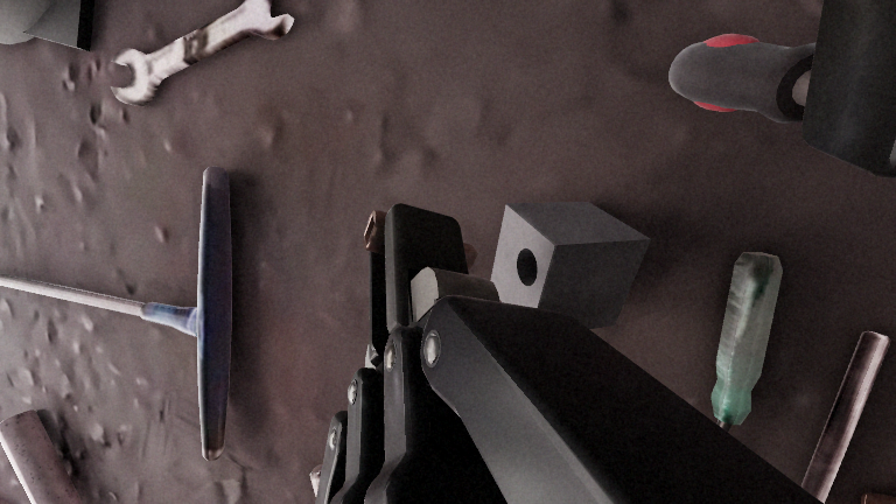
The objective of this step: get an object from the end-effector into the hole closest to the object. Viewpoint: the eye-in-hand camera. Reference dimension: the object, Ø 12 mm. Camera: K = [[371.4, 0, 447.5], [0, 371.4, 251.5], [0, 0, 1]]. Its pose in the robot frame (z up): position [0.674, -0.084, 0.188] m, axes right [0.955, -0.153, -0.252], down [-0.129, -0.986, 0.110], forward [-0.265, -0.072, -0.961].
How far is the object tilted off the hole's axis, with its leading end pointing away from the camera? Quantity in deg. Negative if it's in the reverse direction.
+6

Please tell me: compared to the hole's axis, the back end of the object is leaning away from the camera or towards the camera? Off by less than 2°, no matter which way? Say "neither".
Towards
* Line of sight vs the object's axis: 62°
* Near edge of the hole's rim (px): x=537, y=266

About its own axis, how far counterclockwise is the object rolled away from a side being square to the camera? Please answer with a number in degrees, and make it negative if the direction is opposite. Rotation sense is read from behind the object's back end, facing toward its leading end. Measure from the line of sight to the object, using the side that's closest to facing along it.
-22

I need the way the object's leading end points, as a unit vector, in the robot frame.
[0.70, -0.40, -0.59]
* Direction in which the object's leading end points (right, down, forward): [0.88, 0.24, 0.41]
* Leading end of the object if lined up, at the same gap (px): x=469, y=272
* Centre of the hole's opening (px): x=526, y=267
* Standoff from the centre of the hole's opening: 21.4 mm
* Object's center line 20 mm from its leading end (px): x=414, y=241

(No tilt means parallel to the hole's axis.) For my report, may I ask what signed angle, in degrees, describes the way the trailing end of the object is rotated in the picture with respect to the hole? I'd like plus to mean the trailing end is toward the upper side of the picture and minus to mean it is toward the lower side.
+17°

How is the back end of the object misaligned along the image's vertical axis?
Tilted up

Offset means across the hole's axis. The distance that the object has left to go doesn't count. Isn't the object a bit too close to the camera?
Yes

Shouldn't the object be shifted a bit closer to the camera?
No
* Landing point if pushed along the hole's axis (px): x=529, y=253
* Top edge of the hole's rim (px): x=524, y=248

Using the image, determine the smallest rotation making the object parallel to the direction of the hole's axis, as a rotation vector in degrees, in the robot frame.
[9, -5, 15]
